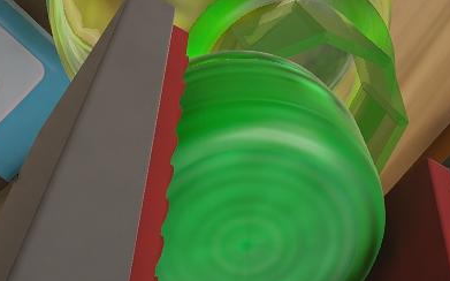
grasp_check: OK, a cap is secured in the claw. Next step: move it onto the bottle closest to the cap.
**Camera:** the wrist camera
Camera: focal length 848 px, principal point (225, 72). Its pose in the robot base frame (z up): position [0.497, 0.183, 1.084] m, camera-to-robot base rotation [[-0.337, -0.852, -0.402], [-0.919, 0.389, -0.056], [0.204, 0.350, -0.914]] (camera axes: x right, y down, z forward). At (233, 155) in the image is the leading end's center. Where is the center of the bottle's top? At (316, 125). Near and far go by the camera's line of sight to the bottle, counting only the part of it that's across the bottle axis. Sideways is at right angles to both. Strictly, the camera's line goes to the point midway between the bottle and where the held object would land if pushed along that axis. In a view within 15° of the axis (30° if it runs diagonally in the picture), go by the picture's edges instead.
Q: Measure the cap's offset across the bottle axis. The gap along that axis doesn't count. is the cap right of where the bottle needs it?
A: no
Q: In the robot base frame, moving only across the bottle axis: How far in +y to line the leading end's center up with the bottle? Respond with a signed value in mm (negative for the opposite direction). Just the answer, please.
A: -11
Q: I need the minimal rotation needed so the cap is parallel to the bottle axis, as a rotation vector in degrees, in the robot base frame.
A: [9, 2, 0]
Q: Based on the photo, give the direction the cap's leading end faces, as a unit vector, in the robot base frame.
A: [0.04, -0.15, -0.99]
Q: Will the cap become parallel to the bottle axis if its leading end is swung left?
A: Yes
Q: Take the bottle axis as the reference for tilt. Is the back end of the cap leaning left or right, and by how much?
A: Left, 9°
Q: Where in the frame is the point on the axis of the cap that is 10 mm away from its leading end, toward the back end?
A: (240, 204)
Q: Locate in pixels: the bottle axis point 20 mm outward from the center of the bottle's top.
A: (375, 205)
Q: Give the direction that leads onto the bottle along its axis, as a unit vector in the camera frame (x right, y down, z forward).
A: [-0.20, -0.35, 0.91]
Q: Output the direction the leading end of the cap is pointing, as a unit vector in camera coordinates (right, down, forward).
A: [-0.07, -0.44, 0.89]
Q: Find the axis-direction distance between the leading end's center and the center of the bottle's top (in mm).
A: 3
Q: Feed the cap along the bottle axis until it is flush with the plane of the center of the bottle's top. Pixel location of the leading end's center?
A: (228, 145)
